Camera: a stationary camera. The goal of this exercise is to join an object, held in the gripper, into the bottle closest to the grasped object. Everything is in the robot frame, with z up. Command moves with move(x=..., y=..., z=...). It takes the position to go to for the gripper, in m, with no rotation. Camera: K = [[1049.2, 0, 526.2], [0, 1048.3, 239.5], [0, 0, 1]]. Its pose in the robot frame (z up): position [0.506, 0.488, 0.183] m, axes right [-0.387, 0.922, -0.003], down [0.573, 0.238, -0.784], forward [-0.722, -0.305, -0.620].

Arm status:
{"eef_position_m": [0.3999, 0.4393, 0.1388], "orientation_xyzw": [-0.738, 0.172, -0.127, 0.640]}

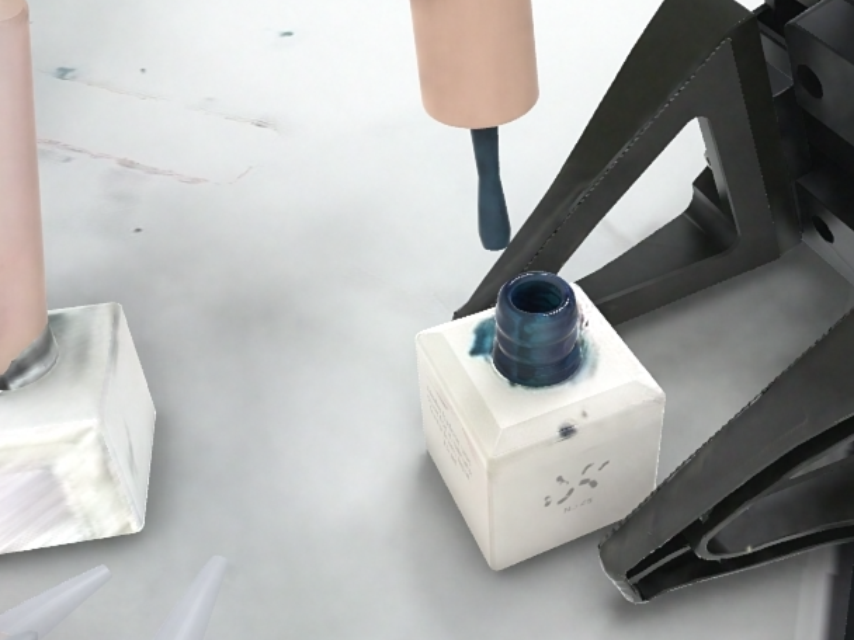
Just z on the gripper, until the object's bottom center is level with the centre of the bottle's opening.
move(x=0.3999, y=0.4393, z=0.1336)
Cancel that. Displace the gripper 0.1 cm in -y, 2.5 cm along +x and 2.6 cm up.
move(x=0.4249, y=0.4383, z=0.1648)
